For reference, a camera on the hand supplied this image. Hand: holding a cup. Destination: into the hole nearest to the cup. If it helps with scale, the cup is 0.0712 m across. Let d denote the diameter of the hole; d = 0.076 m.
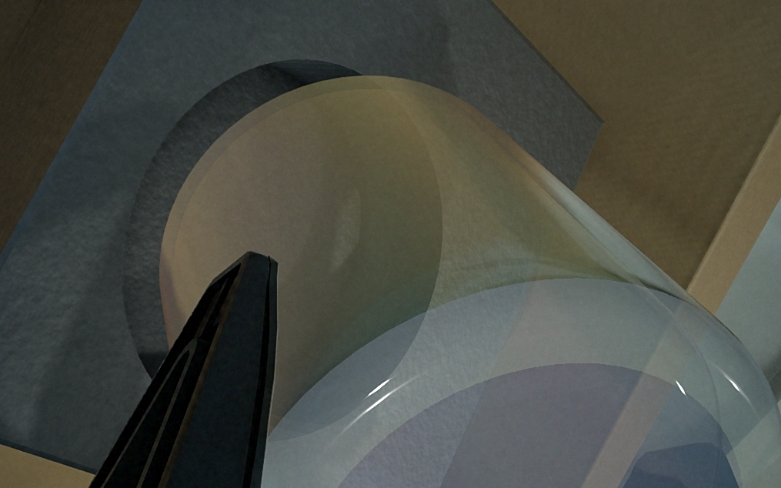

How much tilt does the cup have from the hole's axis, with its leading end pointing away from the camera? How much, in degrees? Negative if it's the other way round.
20
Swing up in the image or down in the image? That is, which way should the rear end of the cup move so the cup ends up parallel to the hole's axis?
up
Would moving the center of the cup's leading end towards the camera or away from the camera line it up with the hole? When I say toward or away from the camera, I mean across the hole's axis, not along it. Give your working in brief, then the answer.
Leading end at [359, 268], hole at [303, 255]
Gap along the axis ≈ 18.4 mm
Pushed straight in, it lands at [301, 251]
Its miss has a component of 3.0 px towards the camera
Scale that way ≈ 4.05 px/mm
Offset = 3.0 / 4.05 = 0.7 mm
=> away
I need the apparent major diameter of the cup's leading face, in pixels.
391
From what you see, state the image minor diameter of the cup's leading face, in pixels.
347
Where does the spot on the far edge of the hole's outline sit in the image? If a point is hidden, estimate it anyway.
[433, 293]
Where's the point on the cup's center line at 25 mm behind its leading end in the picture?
[394, 332]
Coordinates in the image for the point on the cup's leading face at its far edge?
[512, 335]
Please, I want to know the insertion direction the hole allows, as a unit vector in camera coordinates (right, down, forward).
[-0.65, -0.16, 0.74]
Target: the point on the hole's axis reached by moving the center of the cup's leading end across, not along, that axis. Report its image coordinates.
[361, 272]
